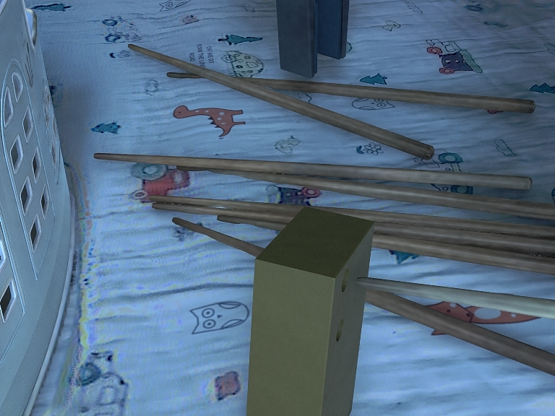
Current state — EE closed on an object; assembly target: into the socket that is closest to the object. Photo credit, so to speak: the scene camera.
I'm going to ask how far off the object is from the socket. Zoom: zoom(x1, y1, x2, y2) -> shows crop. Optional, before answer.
zoom(300, 210, 430, 340)
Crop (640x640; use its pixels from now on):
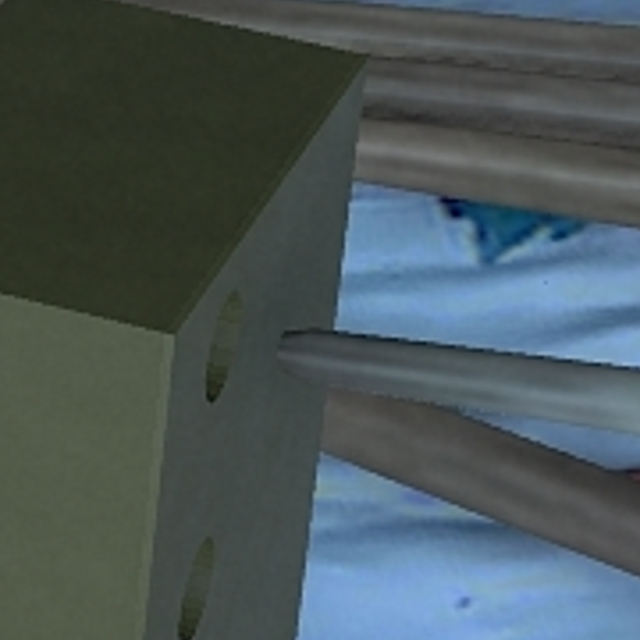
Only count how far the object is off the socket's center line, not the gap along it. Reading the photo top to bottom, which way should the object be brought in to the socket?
Toward the bottom
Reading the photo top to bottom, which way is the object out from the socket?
Toward the top
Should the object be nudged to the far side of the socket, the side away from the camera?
No
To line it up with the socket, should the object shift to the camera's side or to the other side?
the camera's side
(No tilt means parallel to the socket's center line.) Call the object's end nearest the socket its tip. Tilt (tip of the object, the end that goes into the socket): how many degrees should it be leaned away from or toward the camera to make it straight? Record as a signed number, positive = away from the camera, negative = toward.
-5°
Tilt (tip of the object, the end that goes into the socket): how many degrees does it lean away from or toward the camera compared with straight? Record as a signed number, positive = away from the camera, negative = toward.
5°
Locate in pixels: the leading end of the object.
[283, 351]
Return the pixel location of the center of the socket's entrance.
[223, 346]
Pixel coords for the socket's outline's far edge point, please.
[235, 349]
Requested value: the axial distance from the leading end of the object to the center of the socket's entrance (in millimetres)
3.3 mm
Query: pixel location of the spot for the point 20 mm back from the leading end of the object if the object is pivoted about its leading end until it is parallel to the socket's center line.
[579, 422]
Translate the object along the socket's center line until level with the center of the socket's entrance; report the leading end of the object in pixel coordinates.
[236, 339]
